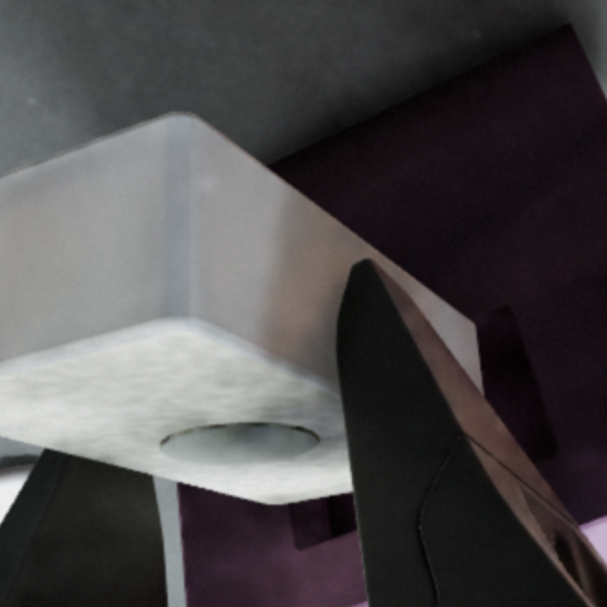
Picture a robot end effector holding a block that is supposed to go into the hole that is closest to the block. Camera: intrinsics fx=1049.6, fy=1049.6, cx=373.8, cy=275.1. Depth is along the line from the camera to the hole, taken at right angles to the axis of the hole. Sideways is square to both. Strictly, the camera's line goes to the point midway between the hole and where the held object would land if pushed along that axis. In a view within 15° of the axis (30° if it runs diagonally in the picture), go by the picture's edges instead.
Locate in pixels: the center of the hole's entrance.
[405, 425]

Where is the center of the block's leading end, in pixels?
[374, 417]

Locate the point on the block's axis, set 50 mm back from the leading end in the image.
[165, 320]

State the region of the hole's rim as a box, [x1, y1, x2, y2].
[273, 302, 560, 552]

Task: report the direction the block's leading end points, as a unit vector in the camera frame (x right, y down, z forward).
[0.45, 0.32, 0.83]

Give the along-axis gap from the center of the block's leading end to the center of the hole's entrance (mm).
4.8 mm

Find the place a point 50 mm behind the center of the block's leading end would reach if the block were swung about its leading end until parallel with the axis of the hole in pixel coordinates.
[188, 239]

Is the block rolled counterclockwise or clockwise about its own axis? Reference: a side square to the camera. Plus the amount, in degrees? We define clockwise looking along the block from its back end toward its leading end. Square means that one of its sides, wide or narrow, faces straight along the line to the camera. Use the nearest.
Counterclockwise, 33°

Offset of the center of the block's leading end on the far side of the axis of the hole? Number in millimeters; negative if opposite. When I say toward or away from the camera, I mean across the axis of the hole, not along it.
1.6

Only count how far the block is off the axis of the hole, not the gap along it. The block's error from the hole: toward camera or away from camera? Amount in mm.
Away from camera, 1.6 mm.

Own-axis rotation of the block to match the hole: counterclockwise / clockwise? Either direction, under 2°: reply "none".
Counterclockwise

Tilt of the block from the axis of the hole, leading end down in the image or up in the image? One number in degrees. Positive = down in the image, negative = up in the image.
-9

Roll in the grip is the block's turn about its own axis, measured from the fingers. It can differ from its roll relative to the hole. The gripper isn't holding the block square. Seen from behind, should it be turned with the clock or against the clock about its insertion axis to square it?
It should be turned against the clock.

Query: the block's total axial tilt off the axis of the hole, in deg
11°

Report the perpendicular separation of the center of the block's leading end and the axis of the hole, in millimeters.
2.9 mm
